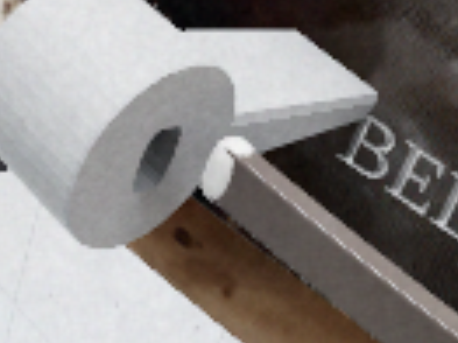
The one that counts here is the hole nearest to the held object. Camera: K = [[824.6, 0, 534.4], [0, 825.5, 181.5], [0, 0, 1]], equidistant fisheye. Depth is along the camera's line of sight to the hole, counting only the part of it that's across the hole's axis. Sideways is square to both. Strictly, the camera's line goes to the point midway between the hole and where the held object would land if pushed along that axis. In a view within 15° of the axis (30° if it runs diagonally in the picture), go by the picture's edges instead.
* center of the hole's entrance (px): (156, 160)
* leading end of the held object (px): (215, 160)
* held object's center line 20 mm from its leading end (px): (322, 251)
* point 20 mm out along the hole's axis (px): (254, 248)
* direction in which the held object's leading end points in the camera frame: [-0.80, -0.58, 0.16]
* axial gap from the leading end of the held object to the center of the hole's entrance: 9 mm
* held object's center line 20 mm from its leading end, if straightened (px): (323, 252)
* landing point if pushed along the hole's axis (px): (175, 124)
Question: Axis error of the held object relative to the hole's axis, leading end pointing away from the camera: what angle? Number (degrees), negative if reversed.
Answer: +2
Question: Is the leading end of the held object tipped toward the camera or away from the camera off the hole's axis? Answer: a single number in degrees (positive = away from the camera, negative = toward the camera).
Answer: +2
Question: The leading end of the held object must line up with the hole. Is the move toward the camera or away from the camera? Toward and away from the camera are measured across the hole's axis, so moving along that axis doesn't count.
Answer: away
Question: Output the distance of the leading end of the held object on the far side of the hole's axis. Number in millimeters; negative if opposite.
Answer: -3
